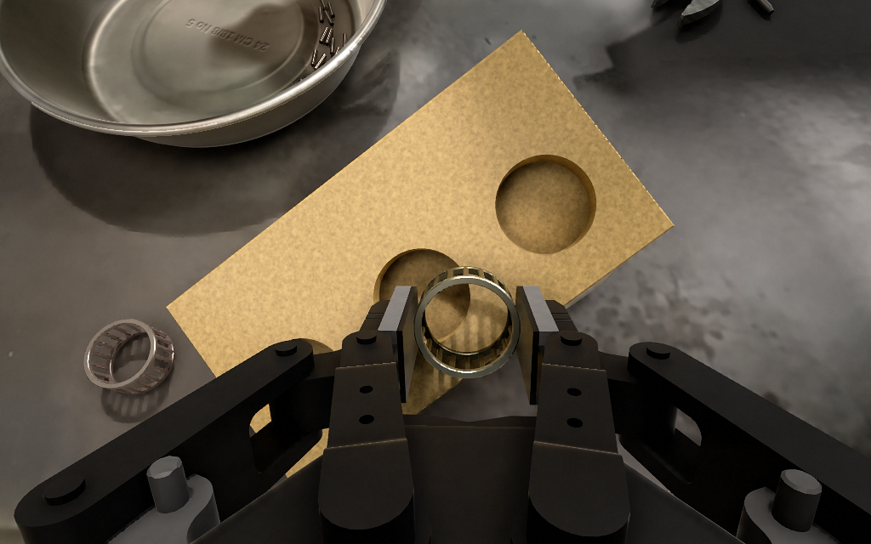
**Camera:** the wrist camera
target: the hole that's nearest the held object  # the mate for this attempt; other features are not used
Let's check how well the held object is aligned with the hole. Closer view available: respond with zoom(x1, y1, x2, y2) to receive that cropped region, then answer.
zoom(330, 170, 630, 470)
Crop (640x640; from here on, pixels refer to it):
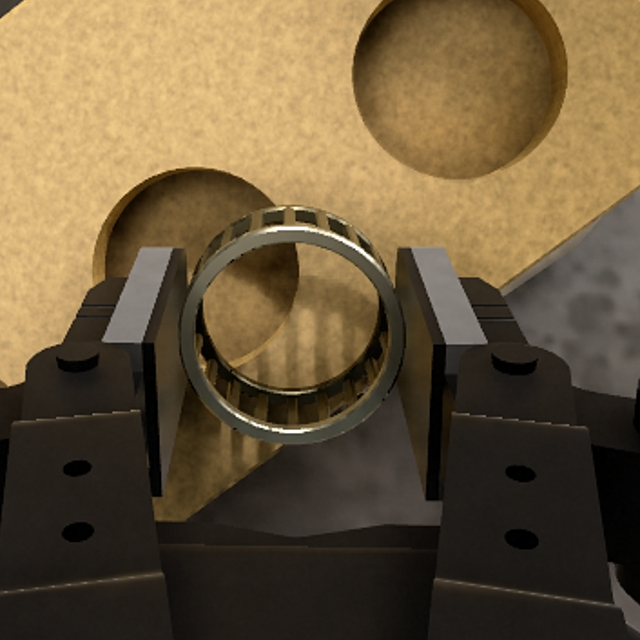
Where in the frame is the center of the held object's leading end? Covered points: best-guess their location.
(290, 304)
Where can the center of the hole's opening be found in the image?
(194, 271)
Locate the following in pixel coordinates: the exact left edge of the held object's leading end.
(188, 304)
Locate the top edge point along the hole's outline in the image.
(194, 167)
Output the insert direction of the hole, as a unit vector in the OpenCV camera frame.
[0.08, 0.00, 1.00]
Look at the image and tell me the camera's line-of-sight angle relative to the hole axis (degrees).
7
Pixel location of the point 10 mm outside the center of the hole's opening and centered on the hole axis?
(188, 274)
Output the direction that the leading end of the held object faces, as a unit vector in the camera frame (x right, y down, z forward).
[0.06, -0.19, 0.98]
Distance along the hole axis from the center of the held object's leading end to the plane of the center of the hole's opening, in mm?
Hard to tell when looking along the axis: about 1 to 19 mm. A look from the side would help.
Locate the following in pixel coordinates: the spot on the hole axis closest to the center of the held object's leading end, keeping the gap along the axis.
(192, 272)
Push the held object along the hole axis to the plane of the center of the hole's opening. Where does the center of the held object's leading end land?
(290, 302)
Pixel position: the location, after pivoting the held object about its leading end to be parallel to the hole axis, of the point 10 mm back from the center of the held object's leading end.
(289, 310)
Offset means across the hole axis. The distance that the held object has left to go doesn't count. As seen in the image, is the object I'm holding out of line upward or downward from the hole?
downward
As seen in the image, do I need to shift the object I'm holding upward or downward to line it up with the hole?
upward
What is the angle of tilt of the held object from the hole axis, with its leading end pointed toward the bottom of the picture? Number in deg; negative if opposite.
-11
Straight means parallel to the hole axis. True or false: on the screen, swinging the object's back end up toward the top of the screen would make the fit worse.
False
